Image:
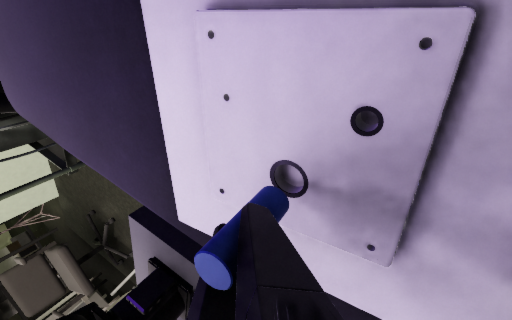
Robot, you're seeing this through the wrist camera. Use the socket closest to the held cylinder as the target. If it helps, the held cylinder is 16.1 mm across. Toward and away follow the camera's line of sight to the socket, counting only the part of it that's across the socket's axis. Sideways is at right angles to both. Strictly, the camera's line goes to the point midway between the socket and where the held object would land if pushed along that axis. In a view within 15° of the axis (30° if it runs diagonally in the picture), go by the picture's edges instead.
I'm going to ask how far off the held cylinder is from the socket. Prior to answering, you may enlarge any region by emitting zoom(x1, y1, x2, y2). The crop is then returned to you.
zoom(200, 110, 390, 300)
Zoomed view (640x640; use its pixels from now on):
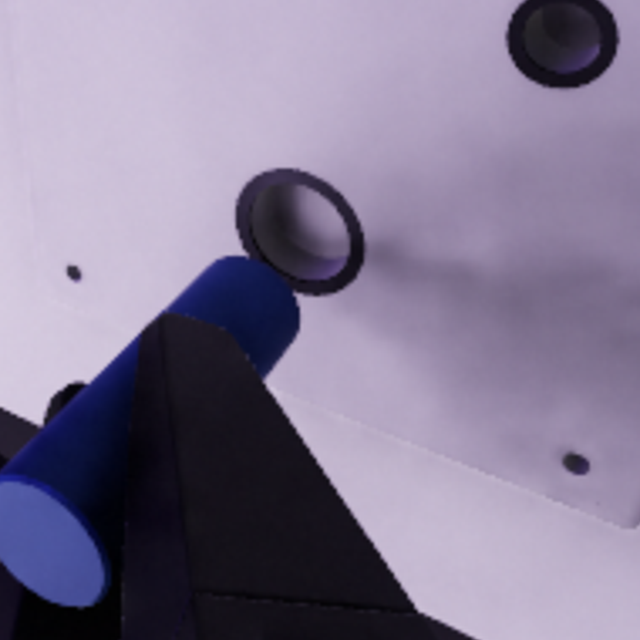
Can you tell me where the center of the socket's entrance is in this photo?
(297, 233)
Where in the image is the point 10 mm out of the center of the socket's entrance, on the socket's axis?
(267, 265)
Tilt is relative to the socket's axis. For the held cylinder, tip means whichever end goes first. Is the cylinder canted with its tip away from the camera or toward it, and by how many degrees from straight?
Tip away from the camera, 4°
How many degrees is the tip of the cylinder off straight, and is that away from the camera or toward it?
4°, away from the camera
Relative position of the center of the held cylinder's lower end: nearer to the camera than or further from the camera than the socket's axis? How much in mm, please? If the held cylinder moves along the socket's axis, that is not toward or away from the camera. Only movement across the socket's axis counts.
further, 3.2 mm
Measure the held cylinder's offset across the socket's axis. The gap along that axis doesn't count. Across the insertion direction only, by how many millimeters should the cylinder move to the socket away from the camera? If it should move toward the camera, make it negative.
-3.2 mm
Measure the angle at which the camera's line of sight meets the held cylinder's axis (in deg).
40°
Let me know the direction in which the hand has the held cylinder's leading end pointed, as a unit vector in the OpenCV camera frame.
[0.48, -0.37, 0.80]
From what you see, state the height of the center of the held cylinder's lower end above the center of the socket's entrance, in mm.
15.3 mm
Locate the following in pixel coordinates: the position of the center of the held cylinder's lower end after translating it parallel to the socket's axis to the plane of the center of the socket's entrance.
(295, 254)
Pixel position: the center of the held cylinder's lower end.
(249, 304)
